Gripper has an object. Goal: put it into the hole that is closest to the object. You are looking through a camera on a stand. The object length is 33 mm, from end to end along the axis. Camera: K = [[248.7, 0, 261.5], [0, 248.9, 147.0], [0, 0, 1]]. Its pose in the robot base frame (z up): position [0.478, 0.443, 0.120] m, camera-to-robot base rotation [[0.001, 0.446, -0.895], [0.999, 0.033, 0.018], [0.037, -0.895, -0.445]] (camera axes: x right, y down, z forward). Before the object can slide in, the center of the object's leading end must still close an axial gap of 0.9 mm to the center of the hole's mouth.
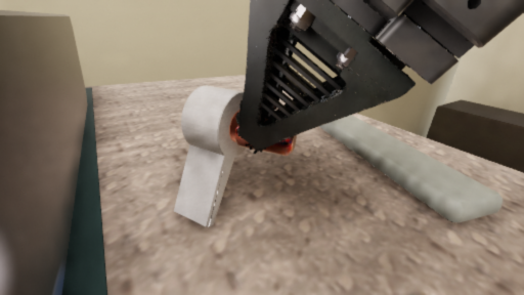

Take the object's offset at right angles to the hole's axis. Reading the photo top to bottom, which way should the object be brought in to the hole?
Toward the top

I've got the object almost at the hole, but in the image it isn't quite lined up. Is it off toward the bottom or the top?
bottom

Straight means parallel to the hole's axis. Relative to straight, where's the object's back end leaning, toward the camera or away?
It's leaning away from the camera.

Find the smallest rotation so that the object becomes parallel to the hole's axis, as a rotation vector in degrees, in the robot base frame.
[1, 0, -8]

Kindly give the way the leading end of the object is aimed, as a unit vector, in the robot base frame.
[-0.35, -0.94, 0.02]

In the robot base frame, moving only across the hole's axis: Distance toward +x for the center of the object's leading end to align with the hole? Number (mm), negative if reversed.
-1.1

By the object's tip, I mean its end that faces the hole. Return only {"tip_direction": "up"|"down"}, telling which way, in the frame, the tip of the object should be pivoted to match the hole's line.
{"tip_direction": "up"}

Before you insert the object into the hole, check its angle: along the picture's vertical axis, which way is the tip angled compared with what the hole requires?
Down

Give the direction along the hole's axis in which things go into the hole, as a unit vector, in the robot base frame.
[-0.49, -0.87, 0.00]

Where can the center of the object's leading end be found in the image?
(239, 132)

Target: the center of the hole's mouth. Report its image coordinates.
(239, 126)

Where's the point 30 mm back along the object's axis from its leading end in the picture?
(288, 142)

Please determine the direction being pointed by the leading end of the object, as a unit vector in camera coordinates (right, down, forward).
[-0.93, -0.20, 0.29]

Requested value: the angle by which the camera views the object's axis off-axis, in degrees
67°

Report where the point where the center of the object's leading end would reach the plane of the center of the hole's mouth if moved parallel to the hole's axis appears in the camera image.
(237, 132)
